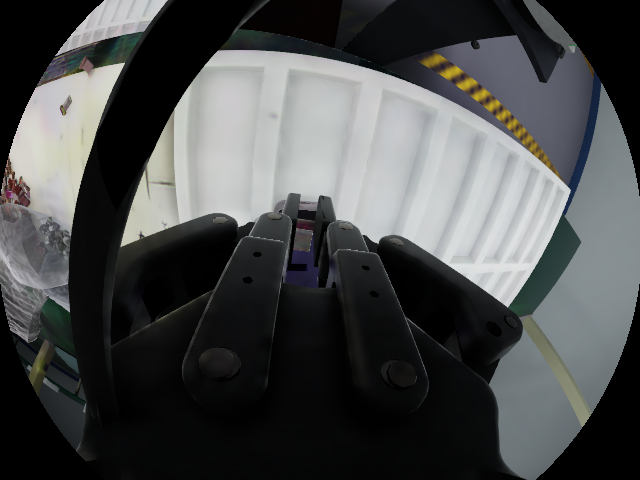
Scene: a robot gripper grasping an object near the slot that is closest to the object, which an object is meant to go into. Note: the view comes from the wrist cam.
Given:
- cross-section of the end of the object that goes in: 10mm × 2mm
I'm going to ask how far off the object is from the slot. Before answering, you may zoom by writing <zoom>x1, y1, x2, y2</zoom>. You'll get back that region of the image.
<zoom>250, 220, 350, 320</zoom>
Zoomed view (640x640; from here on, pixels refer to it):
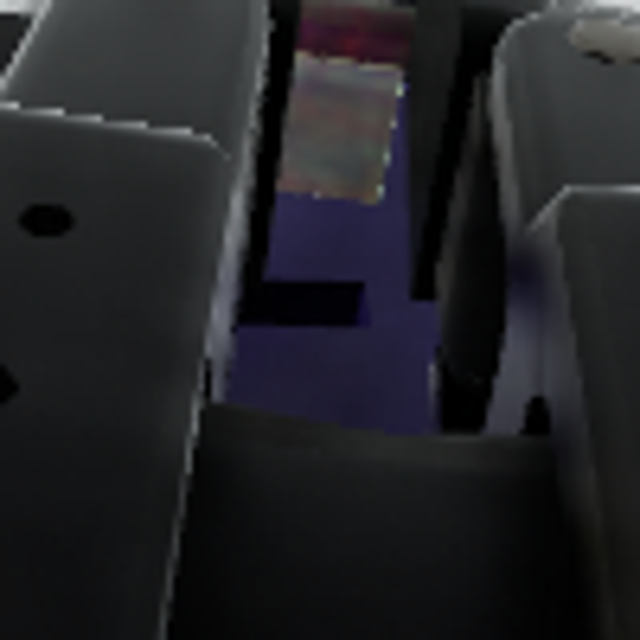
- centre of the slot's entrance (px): [291, 302]
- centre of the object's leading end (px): [326, 193]
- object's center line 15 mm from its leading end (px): [350, 54]
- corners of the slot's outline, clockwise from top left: [212, 276], [363, 281], [372, 328], [215, 323]
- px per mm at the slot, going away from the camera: 6.4
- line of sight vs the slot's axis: 51 degrees
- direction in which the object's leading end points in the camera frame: [-0.19, 0.84, 0.51]
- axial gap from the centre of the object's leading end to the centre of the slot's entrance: 11.7 mm
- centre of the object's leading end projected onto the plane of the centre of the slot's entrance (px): [312, 289]
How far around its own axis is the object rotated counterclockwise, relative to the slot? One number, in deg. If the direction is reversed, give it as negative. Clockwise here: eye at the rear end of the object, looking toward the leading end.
-7
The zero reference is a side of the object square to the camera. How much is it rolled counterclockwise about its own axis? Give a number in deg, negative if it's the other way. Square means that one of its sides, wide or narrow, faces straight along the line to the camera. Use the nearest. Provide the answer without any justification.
+4
